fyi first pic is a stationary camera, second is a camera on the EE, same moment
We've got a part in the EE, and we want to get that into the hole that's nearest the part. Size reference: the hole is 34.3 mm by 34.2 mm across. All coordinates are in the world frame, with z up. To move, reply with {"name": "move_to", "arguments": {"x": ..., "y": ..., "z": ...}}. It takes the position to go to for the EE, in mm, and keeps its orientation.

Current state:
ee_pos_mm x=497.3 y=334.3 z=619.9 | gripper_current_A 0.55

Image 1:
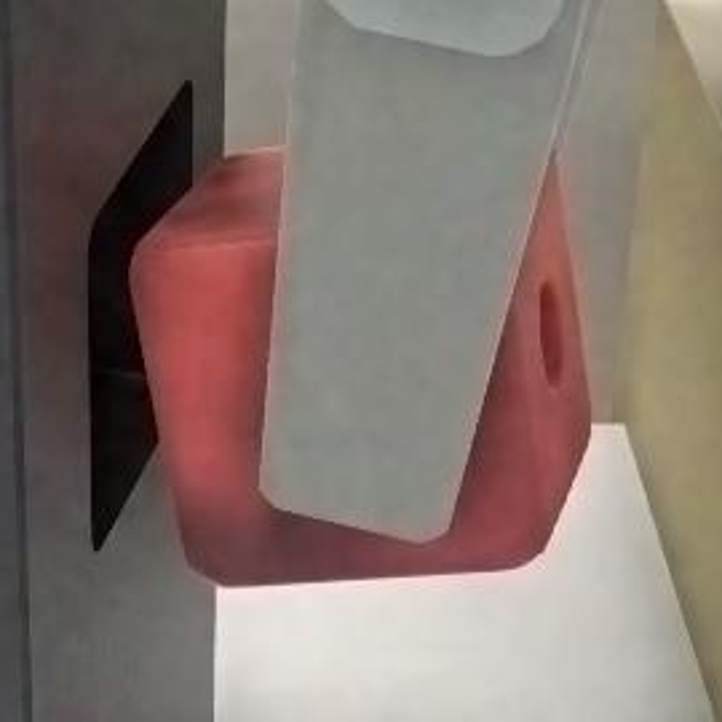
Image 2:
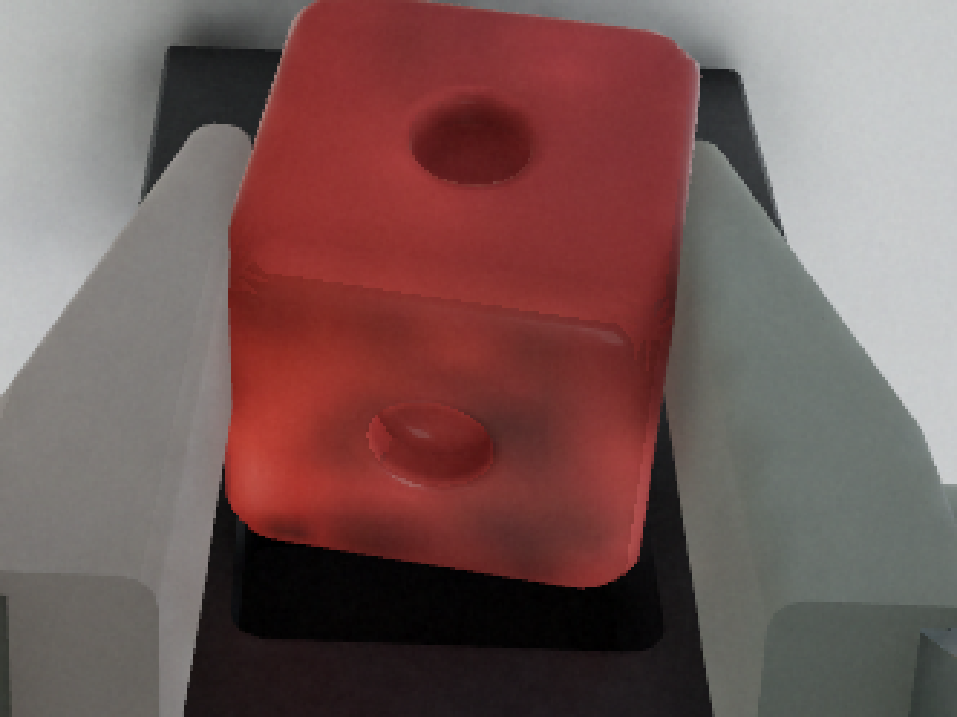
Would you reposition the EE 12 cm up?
{"name": "move_to", "arguments": {"x": 497.3, "y": 334.3, "z": 739.9}}
